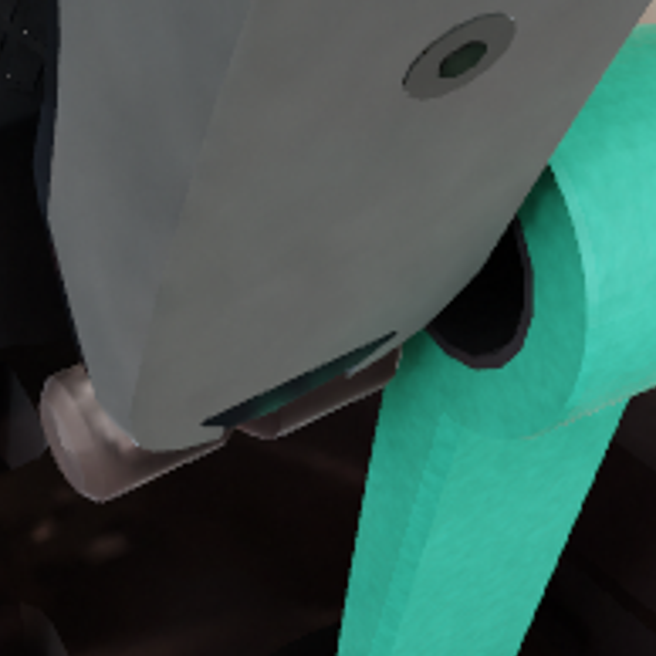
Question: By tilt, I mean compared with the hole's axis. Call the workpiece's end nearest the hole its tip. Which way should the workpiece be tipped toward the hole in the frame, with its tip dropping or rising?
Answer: dropping

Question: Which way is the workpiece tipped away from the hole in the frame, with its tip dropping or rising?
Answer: rising

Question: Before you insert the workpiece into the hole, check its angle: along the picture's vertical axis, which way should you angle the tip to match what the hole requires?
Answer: Down

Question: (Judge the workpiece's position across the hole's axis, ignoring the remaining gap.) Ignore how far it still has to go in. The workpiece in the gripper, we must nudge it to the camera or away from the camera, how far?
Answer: To the camera, 9.4 mm.

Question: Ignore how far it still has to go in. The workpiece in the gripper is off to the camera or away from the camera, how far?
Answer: Away from the camera, 9.4 mm.

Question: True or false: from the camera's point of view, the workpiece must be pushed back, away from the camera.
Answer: False

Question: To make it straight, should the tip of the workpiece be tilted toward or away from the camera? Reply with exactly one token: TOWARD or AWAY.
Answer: AWAY

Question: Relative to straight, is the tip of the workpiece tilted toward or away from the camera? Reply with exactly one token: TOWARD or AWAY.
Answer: TOWARD

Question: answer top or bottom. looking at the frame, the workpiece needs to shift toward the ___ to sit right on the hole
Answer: top

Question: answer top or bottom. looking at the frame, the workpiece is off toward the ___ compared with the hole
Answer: bottom

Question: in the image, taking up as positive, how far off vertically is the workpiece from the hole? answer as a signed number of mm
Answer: -1.2 mm
